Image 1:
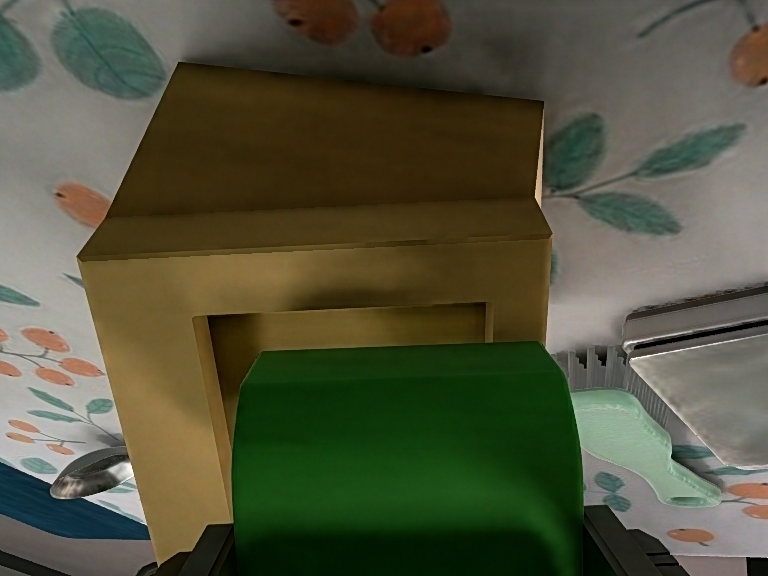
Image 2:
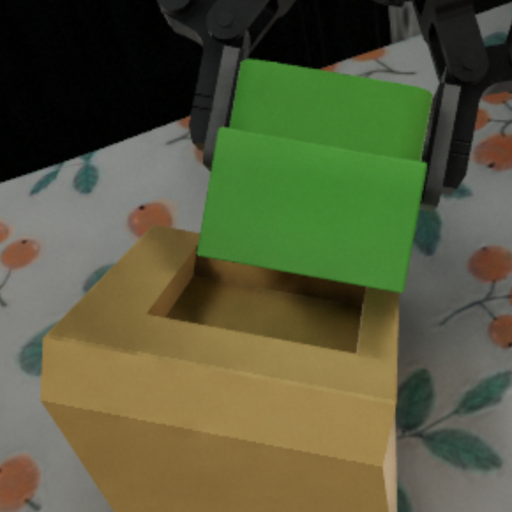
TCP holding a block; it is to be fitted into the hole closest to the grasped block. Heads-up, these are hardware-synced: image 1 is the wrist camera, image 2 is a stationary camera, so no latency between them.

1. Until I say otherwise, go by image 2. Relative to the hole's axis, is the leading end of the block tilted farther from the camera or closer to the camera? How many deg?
closer, 18°
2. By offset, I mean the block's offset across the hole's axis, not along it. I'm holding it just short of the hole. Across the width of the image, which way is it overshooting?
To the right.
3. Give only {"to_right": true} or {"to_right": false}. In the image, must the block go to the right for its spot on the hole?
{"to_right": false}
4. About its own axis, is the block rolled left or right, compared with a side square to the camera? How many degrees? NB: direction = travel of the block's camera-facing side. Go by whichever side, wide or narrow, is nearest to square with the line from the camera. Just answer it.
left, 4°
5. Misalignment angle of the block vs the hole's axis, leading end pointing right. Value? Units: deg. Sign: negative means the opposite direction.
-1
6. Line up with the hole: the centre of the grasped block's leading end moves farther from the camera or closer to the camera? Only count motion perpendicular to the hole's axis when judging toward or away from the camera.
farther
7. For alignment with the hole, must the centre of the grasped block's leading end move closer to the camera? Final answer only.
no
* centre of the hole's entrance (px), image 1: x=352, y=429
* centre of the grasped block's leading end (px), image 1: x=404, y=479
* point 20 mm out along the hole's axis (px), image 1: x=350, y=488
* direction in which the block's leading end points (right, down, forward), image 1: [0.00, -0.18, 0.98]
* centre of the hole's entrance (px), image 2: x=268, y=293
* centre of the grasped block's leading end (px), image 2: x=306, y=270
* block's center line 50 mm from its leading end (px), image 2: x=333, y=120
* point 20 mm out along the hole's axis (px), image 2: x=276, y=238
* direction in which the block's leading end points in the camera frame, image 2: [-0.18, 0.98, 0.04]
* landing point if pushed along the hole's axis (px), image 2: x=300, y=305
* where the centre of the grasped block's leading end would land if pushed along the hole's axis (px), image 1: x=402, y=442
